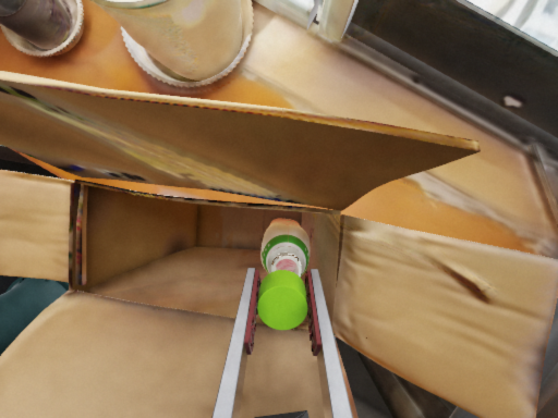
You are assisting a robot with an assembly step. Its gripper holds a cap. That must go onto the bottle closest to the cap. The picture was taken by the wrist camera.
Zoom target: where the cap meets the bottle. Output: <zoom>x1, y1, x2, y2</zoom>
<zoom>240, 230, 350, 340</zoom>
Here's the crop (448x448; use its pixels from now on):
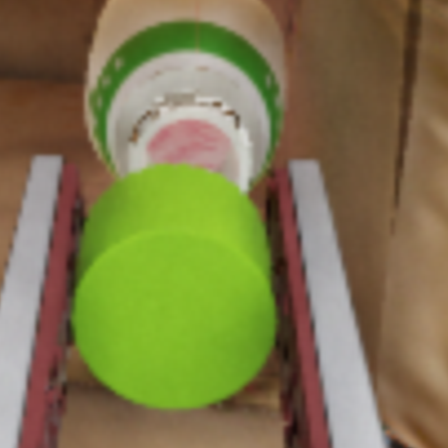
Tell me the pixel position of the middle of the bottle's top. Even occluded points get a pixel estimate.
(190, 168)
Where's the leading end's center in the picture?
(174, 249)
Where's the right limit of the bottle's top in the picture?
(250, 166)
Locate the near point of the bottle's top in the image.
(188, 108)
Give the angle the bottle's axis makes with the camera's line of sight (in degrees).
22°
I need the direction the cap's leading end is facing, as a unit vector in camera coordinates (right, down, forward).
[0.02, -0.17, 0.99]
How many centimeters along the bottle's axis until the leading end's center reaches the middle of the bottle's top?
2.64 cm
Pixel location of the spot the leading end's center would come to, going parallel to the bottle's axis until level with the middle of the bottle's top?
(174, 183)
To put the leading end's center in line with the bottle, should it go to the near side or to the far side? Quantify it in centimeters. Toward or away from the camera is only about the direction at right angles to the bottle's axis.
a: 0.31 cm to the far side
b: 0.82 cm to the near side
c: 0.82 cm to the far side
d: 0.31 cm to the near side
d
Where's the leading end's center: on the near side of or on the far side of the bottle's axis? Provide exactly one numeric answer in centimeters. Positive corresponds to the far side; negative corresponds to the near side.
0.31
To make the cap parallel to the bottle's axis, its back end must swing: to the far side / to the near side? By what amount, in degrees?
Near side, 8°
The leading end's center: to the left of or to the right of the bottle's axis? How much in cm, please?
Left, 0.35 cm
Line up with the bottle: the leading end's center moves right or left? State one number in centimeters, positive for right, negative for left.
0.35
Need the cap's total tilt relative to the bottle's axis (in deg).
8°
